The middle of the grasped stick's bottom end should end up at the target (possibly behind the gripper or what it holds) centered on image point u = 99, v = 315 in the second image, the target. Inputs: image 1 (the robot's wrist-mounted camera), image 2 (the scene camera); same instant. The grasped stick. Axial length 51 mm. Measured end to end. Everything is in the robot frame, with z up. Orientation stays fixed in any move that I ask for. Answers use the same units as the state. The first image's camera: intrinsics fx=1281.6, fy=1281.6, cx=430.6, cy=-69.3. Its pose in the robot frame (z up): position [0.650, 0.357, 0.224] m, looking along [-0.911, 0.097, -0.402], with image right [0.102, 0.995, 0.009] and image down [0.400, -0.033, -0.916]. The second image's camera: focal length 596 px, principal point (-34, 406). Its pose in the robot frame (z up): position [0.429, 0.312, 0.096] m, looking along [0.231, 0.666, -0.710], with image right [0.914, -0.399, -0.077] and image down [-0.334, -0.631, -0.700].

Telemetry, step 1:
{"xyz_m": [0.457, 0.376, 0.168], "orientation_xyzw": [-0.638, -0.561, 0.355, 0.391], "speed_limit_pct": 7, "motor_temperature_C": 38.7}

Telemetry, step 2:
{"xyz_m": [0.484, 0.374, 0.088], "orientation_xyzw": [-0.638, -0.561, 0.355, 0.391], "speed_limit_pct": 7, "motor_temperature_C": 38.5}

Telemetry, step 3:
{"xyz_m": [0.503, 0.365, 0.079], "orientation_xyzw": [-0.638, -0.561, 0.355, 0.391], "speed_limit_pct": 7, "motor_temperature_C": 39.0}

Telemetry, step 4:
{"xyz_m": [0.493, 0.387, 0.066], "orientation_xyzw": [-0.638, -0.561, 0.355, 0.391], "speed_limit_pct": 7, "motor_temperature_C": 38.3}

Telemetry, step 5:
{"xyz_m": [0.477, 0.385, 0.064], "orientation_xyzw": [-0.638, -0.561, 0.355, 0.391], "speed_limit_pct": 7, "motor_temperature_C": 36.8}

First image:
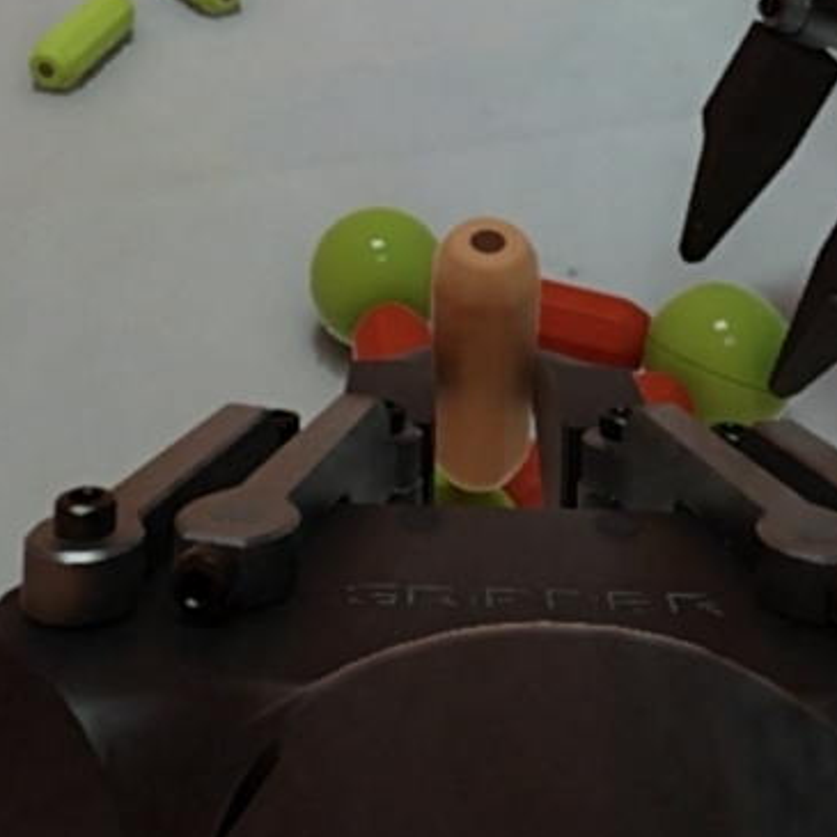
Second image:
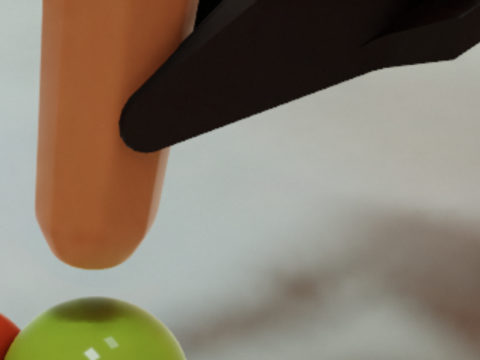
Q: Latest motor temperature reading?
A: 36.8 C
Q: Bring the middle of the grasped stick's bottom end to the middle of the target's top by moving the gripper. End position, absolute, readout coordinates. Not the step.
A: [0.476, 0.379, 0.056]
